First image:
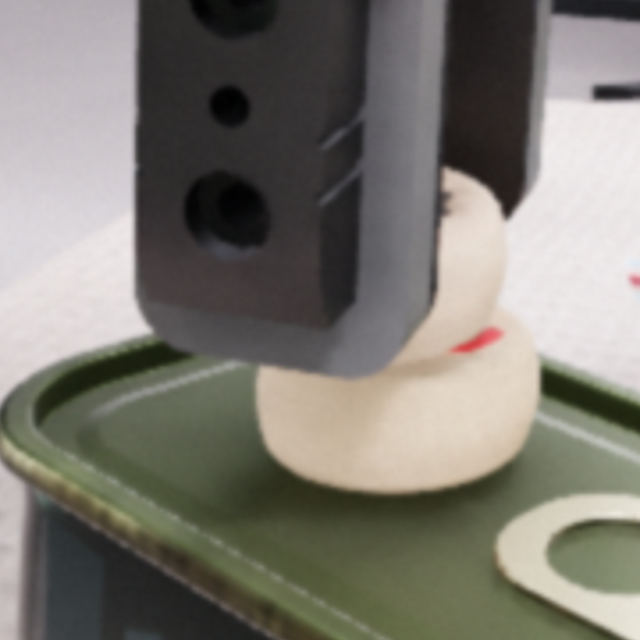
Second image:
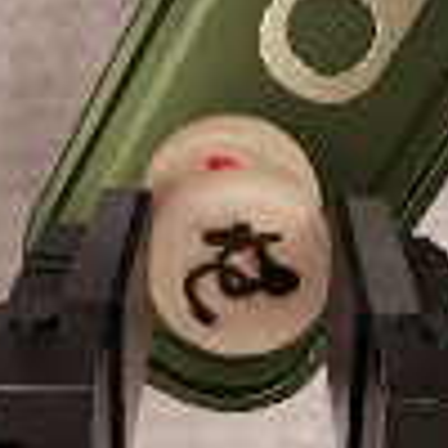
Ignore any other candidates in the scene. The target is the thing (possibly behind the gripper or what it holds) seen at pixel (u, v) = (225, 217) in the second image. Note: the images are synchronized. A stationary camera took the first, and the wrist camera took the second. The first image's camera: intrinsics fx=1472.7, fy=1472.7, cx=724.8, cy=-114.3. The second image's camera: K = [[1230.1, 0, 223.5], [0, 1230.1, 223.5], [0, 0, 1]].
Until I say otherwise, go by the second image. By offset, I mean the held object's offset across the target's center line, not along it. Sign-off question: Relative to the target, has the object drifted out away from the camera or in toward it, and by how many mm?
Out away from the camera, 3 mm
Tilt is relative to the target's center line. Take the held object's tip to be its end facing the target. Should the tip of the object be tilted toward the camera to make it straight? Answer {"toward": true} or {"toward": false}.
{"toward": true}
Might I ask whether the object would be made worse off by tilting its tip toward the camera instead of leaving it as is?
No
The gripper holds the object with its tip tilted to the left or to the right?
The tip is tilted to the left.
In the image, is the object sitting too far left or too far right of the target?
Right
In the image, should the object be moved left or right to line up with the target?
Left
